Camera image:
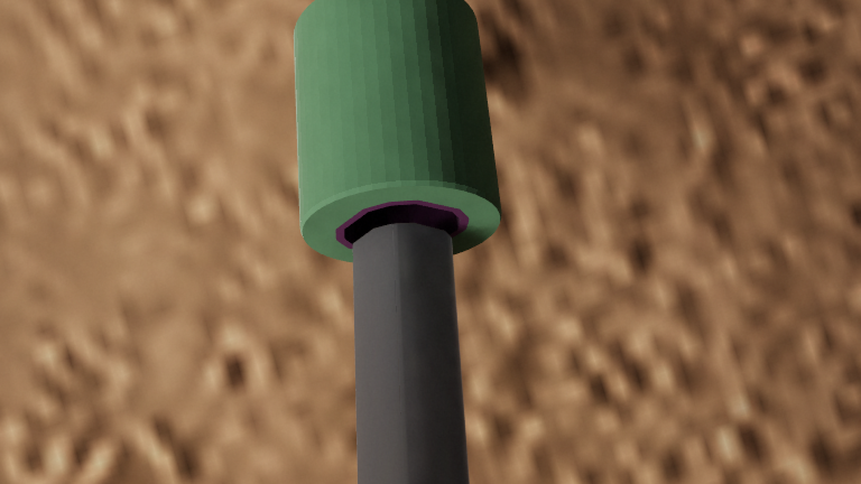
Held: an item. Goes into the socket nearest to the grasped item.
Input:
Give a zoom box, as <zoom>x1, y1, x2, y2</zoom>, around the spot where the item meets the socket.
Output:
<zoom>240, 94, 630, 484</zoom>
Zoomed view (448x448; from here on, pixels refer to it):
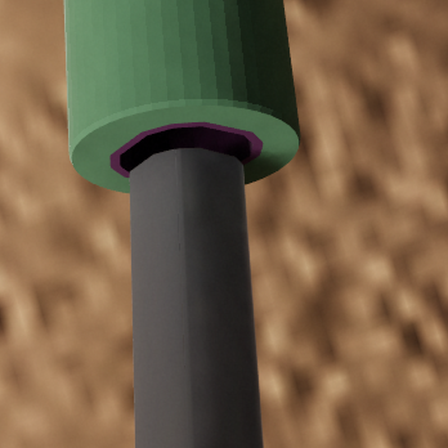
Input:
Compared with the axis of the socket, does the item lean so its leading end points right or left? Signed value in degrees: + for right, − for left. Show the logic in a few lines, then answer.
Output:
Leading end at (186, 173)
20 mm back along its center line: (194, 354)
If it were straight, that would be at (200, 356)
The difference has a component of 6.0 px left
At about 9.93 px/mm, that's 6.0 / 9.93 = 0.6 mm
Its rear end leans asin(0.6 / 20) = 2° that way, so its leading end points right
Final answer: 2
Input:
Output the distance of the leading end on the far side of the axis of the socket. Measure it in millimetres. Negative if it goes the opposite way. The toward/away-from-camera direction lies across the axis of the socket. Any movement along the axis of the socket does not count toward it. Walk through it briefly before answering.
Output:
Leading end at (186, 173), socket at (186, 155)
Gap along the axis ≈ 0.8 mm
Pushed straight in, it lands at (185, 166)
Its miss has a component of 11.3 px away from the camera
Scale that way ≈ 3.58 px/mm
Offset = 11.3 / 3.58 = 3.2 mm
Final answer: 3.2
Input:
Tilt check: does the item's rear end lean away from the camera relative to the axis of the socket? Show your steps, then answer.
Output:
If it were straight, the item would be seen about 68° from end-on
It's seen about 65° from end-on
Its rear end leans 68 - 65 = 3° towards the camera, so its leading end points away from the camera
Final answer: no
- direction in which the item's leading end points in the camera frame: [-0.06, -0.91, 0.42]
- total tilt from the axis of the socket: 3°
